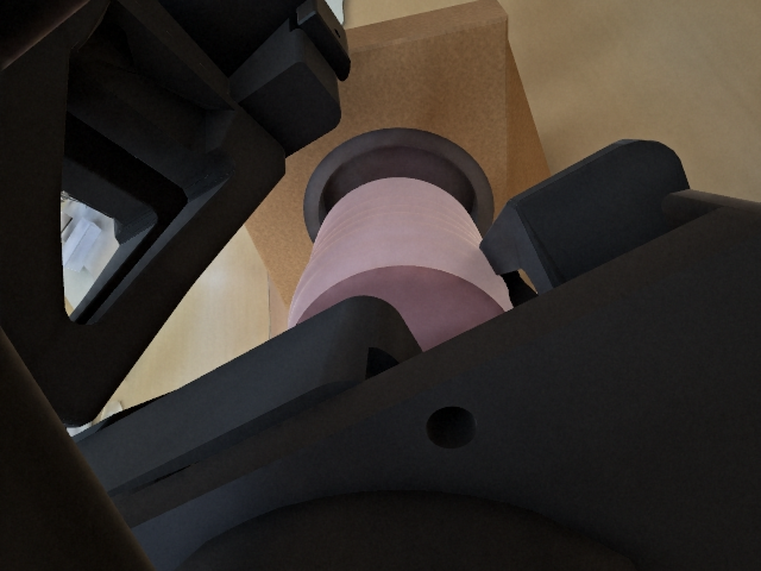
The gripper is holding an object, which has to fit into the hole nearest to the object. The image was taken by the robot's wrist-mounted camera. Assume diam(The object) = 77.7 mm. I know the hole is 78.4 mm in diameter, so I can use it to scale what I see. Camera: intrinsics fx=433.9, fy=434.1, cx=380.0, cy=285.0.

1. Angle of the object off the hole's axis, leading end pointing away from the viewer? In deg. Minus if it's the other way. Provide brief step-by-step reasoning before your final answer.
If it were straight, the object would be seen about 40° from end-on
It's seen about 18° from end-on
Its tail end leans 40 - 18 = 22° toward the viewer, so its leading end points away from the viewer
So: 22
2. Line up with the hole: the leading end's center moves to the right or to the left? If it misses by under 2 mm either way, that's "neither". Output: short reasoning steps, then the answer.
Leading end at [397, 261], hole at [397, 219]
Gap along the axis ≈ 22.0 mm
Pushed straight in, it lands at [398, 233]
Its miss has a component of 0.9 px to the right
Scale that way ≈ 2.0 px/mm
Offset = 0.9 / 2.0 = 0.4 mm
So: neither
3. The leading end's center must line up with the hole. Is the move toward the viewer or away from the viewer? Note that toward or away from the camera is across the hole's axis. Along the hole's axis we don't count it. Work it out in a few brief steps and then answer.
Leading end at [397, 261], hole at [397, 219]
Gap along the axis ≈ 22.0 mm
Pushed straight in, it lands at [398, 233]
Its miss has a component of 13.7 px away from the viewer
Scale that way ≈ 1.64 px/mm
Offset = 13.7 / 1.64 = 8.4 mm
So: Toward
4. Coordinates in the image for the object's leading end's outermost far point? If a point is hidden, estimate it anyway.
[395, 335]
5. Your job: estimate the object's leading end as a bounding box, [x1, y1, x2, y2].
[315, 177, 481, 335]
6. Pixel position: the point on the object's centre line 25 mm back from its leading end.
[397, 280]
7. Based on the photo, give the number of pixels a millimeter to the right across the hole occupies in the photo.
2.0
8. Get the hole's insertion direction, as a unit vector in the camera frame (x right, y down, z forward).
[0.04, -0.69, 0.73]
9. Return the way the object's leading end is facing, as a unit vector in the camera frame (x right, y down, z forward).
[0.04, -0.36, 0.93]
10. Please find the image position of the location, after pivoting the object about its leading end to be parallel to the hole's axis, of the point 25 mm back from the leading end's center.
[396, 299]
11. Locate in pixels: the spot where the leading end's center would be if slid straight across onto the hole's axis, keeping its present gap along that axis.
[396, 247]
